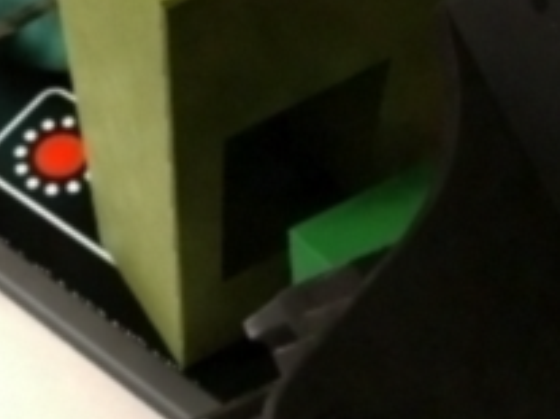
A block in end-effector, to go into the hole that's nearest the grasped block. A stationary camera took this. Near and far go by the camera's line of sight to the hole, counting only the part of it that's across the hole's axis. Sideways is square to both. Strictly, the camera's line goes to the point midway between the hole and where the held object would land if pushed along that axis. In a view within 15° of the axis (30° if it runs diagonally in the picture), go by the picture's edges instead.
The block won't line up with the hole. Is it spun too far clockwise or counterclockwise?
It's spun 3° too far clockwise.

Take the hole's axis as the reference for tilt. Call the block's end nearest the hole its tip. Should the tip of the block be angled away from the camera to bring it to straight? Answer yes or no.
no

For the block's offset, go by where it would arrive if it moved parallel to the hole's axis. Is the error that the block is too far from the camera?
Yes

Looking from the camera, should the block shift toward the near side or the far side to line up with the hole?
Near side

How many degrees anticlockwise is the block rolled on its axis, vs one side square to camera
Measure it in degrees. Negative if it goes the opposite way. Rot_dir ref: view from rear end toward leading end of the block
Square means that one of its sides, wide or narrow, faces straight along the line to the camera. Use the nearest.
-30
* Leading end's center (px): [359, 280]
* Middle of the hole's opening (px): [298, 179]
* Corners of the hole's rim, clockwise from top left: [223, 139], [391, 55], [358, 211], [221, 282]
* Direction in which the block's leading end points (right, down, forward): [-0.41, -0.50, 0.76]
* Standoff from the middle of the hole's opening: 12.1 mm
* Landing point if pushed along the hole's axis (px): [316, 227]
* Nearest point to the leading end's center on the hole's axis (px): [346, 236]
